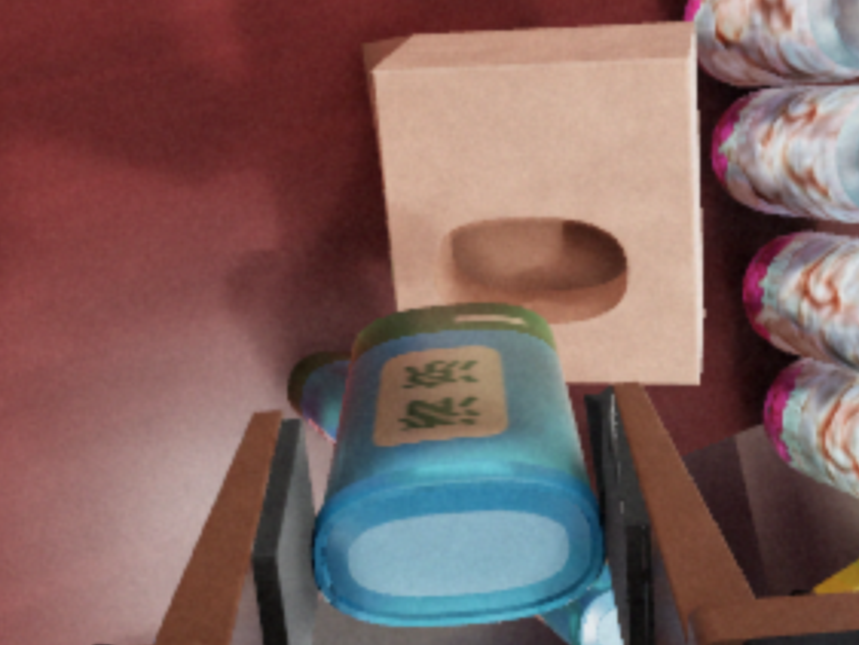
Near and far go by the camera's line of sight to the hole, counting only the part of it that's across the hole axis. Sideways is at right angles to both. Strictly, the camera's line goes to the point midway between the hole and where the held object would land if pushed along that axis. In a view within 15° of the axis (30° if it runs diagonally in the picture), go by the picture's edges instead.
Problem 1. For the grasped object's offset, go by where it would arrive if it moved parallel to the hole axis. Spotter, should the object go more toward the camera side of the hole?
Yes
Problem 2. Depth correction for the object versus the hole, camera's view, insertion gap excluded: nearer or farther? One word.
nearer
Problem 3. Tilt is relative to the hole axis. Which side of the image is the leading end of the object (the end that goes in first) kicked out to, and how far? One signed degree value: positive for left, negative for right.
9°
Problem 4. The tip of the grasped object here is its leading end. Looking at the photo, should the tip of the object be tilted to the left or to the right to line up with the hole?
To the right.
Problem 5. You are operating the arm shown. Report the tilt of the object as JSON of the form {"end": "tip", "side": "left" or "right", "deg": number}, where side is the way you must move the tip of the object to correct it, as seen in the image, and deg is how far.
{"end": "tip", "side": "right", "deg": 9}
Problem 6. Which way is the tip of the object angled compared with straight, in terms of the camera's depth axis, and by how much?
Away from the camera, 9°
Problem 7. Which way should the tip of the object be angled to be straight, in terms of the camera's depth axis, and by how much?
Toward the camera, 9°
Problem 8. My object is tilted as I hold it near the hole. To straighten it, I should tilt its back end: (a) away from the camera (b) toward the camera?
a
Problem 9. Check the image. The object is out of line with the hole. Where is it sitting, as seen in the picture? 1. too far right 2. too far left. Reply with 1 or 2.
2
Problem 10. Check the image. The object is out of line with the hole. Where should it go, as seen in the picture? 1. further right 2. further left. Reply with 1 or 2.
1
